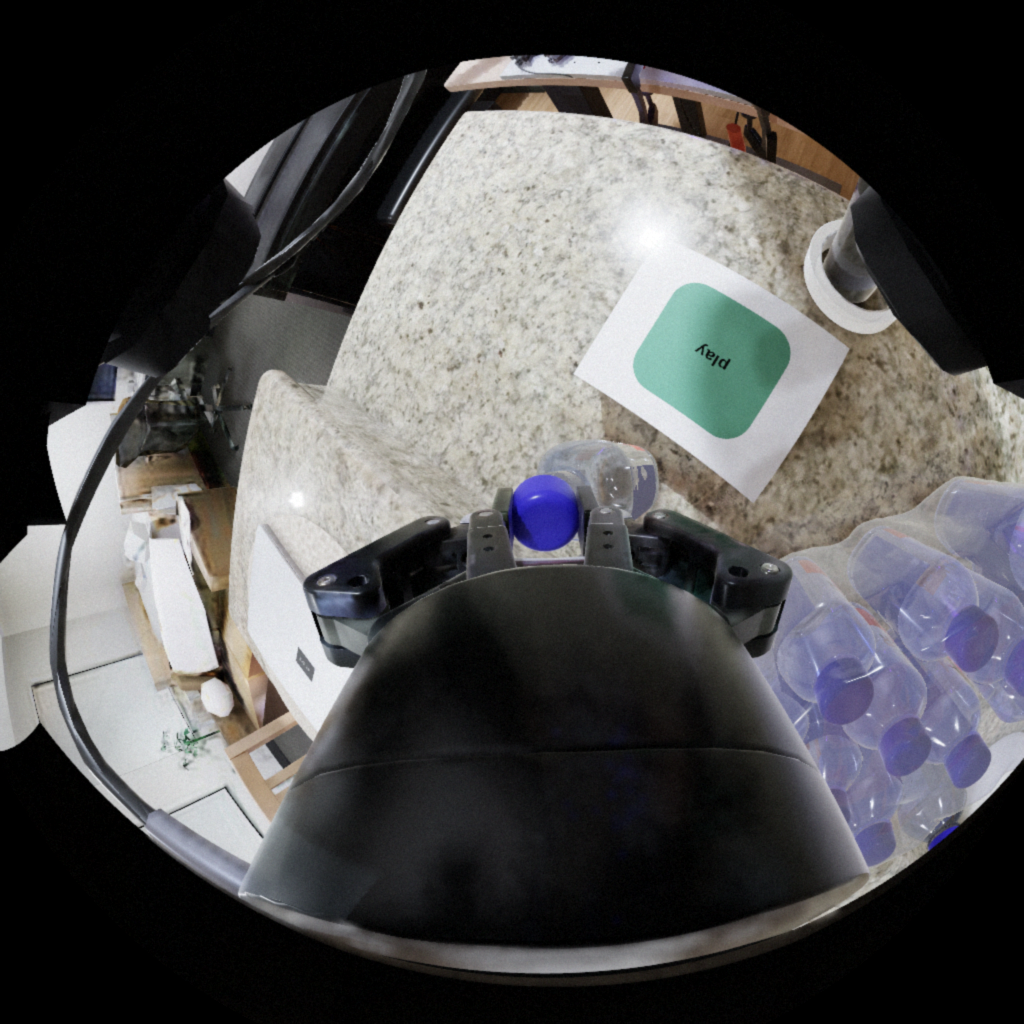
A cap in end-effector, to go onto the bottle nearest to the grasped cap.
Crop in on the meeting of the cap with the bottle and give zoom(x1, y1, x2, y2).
zoom(490, 450, 620, 580)
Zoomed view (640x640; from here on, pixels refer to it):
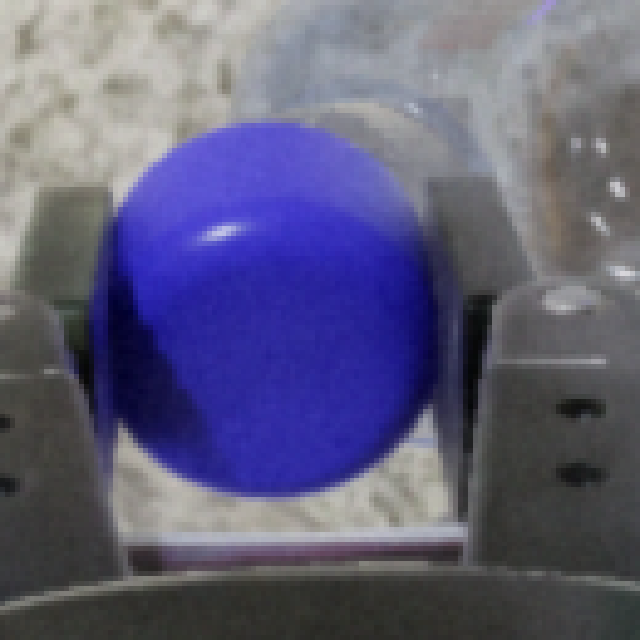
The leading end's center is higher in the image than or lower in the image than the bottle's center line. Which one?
lower
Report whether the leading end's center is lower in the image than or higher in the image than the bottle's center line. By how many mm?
2.2 mm lower
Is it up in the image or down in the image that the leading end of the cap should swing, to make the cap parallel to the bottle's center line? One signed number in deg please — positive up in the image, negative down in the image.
-28
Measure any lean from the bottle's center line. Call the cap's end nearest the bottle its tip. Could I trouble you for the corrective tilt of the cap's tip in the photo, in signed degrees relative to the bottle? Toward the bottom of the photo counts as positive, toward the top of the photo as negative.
+28°
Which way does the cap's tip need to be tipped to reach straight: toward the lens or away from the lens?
Toward the lens, by 19°.
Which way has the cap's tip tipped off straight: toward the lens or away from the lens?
Away from the lens, by 19°.
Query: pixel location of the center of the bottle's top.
x=310, y=233
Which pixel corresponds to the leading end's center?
x=266, y=267
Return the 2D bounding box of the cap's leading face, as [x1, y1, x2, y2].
[106, 120, 426, 403]
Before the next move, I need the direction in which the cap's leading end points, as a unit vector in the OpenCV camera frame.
[0.05, -0.49, 0.87]
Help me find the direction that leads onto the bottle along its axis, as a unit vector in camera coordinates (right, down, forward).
[0.48, -0.13, 0.87]
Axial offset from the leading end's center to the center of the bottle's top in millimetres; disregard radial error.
11.4 mm
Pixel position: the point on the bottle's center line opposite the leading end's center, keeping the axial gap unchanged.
x=264, y=244
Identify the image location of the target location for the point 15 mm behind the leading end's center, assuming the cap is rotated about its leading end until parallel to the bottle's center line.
x=196, y=286
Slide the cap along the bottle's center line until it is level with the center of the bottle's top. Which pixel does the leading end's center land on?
x=312, y=255
